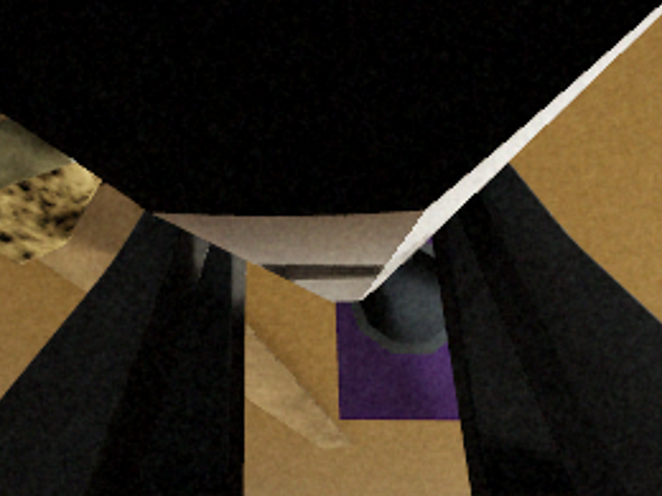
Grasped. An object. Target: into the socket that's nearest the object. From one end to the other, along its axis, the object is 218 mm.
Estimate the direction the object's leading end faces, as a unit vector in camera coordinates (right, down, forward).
[0.10, 0.34, 0.93]
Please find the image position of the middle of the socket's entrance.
[405, 292]
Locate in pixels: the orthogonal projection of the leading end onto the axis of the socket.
[406, 290]
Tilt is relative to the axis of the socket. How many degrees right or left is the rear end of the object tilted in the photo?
4° right.
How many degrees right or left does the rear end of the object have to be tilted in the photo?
4° left.
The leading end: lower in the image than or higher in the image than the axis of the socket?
Higher
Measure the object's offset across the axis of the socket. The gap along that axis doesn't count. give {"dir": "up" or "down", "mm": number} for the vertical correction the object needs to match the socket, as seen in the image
{"dir": "down", "mm": 14}
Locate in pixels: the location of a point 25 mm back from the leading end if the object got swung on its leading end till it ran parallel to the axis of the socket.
[336, 239]
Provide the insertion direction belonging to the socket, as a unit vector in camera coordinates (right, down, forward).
[0.17, 0.45, 0.87]
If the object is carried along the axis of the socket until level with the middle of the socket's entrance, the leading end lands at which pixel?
[344, 259]
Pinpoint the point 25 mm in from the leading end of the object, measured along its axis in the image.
[342, 247]
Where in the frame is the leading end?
[343, 256]
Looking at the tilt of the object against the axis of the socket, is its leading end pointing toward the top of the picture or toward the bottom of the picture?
Up
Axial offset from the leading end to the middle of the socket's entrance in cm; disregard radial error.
Can't tell exactly from nearly end-on: roughly 0 to 1.4 cm. A side view would help.
